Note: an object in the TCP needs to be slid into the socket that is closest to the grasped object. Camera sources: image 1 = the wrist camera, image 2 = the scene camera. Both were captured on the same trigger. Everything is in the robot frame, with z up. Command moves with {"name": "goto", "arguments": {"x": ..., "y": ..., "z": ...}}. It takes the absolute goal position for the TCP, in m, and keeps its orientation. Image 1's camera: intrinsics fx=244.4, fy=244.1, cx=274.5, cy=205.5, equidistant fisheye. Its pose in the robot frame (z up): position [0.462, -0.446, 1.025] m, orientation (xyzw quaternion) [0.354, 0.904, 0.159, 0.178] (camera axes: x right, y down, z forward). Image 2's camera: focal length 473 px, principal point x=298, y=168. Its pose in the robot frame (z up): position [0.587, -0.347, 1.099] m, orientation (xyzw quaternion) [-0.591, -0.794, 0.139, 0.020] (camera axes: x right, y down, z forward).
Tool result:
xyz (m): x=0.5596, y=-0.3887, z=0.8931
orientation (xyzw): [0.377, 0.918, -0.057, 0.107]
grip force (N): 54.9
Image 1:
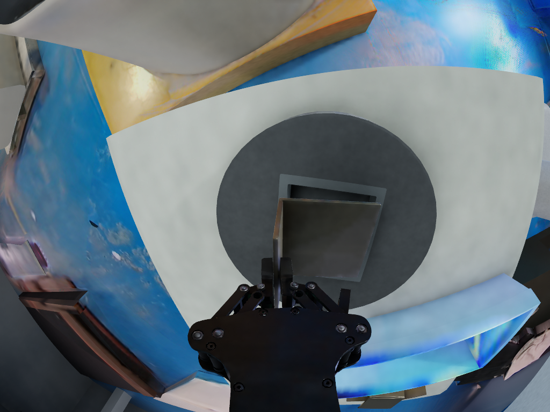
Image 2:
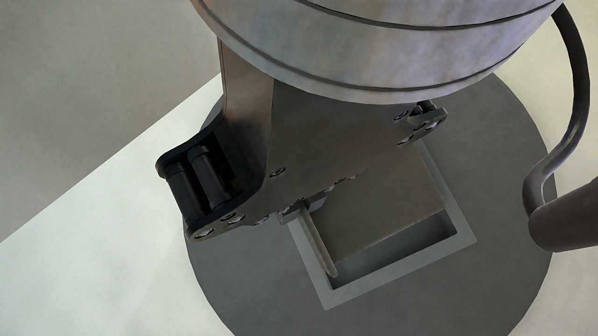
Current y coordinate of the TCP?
-0.3887 m
